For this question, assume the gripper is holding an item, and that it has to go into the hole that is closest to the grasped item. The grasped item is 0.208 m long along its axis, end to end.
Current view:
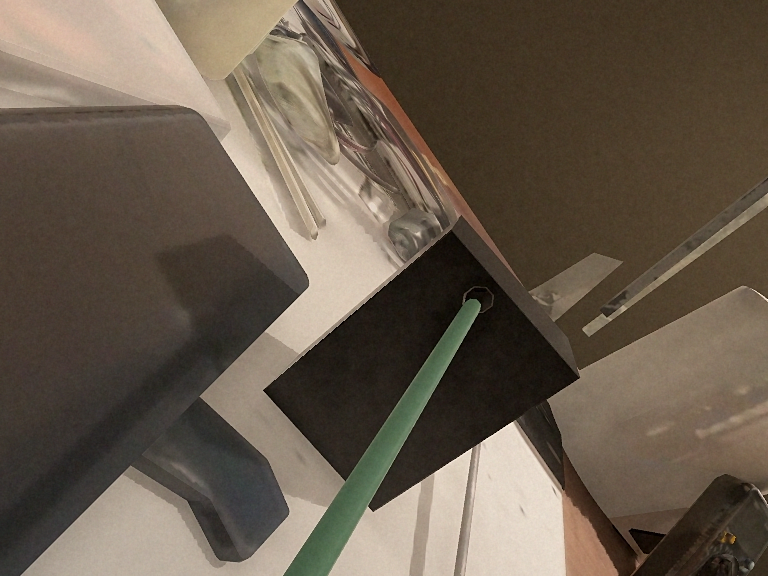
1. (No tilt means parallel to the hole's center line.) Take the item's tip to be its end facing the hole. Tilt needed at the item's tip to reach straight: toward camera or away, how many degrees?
Away, 9°

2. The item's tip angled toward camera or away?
toward

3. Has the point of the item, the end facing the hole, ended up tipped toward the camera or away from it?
Toward the camera

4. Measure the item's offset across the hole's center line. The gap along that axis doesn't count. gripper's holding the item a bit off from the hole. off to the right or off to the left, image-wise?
to the left

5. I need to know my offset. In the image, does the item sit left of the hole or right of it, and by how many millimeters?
Left of it, 1.3 mm

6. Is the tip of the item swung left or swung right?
It's swung right.

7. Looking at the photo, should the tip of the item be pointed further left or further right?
It should be pointed further left.

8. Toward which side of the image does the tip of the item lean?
Right

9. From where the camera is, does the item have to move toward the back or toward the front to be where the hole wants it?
front

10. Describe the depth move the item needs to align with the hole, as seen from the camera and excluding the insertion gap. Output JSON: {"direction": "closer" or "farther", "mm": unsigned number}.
{"direction": "closer", "mm": 1.2}
